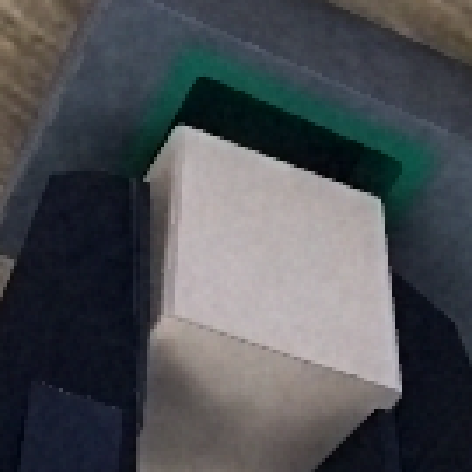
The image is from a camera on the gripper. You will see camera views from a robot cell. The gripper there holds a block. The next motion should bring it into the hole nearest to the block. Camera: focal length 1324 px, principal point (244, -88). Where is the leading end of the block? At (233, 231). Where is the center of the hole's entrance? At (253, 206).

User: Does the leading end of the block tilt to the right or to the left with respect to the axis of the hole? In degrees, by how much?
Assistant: 0 degrees

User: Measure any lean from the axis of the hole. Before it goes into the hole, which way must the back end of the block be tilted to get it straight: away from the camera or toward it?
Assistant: The back end must be tilted 13° toward the camera.

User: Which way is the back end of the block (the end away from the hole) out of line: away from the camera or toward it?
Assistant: Away from the camera

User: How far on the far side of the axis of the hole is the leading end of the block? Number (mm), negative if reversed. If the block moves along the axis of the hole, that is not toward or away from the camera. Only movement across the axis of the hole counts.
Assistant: 0

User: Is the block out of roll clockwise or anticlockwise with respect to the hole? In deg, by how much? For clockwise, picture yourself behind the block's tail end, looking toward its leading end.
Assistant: 1 degree clockwise

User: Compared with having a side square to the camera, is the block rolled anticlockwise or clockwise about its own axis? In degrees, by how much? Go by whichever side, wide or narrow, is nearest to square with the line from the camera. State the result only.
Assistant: 26 degrees clockwise

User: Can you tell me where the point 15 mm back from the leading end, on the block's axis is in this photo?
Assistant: (232, 322)

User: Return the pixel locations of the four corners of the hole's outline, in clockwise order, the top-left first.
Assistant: (196, 72), (407, 163), (306, 329), (104, 247)

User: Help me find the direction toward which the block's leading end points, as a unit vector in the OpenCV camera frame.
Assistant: [0.01, -0.55, 0.83]

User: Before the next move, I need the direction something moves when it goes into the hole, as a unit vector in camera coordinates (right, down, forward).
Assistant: [0.01, -0.35, 0.94]

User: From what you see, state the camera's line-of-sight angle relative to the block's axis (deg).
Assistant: 47

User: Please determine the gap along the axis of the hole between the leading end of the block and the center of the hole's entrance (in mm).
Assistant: 6

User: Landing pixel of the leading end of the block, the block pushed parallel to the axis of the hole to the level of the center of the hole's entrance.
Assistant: (234, 206)

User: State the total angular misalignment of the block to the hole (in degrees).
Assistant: 13
